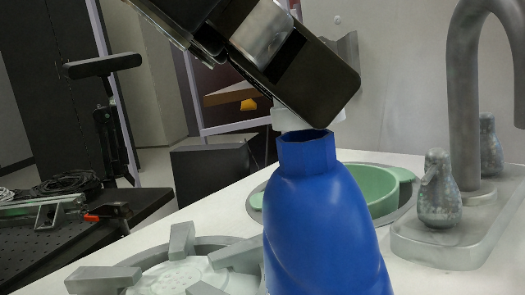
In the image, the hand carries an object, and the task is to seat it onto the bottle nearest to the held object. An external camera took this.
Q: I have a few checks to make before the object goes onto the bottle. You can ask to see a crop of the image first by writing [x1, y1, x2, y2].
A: [250, 70, 370, 190]
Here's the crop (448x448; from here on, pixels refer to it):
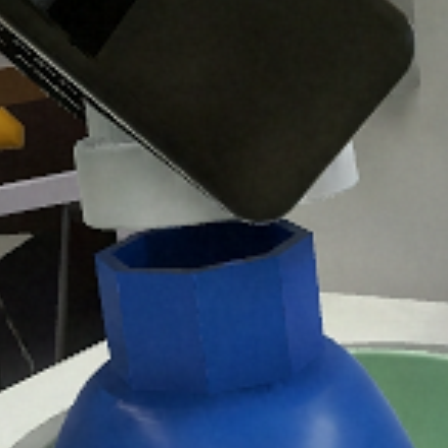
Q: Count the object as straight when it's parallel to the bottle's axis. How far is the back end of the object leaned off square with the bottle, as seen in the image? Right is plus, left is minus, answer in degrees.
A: -1.6°
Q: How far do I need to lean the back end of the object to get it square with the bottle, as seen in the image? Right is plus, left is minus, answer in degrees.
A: 1.6°
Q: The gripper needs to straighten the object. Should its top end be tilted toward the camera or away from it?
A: toward
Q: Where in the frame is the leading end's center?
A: [220, 204]
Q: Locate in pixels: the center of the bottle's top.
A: [202, 243]
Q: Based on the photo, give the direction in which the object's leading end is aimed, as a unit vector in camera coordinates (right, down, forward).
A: [0.17, 0.97, 0.15]
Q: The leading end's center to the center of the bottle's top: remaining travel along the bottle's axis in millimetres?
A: 3.1 mm
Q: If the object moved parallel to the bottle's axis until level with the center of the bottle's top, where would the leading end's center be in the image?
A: [224, 237]
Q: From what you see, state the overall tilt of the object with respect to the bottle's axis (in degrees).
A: 6.5
